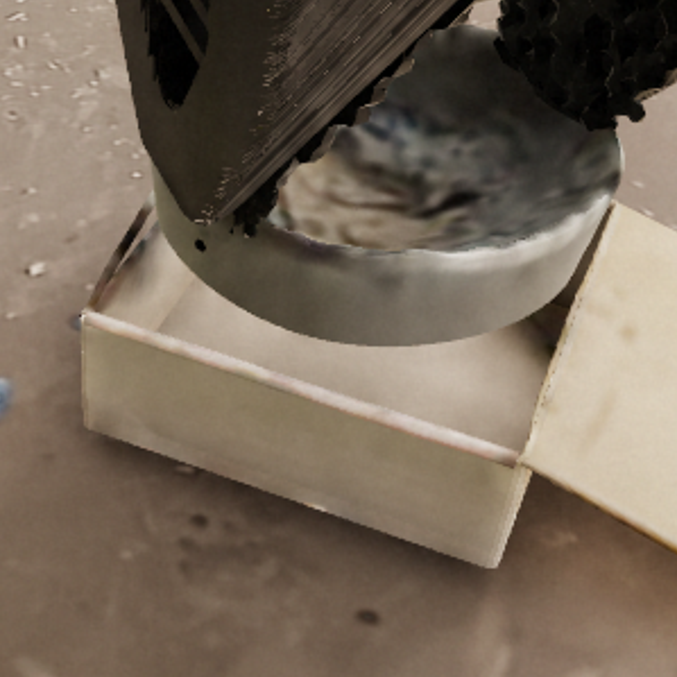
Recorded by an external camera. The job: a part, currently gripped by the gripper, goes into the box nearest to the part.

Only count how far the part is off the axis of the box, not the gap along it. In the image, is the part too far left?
Yes
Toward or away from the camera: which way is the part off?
Toward the camera
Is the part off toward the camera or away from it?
toward
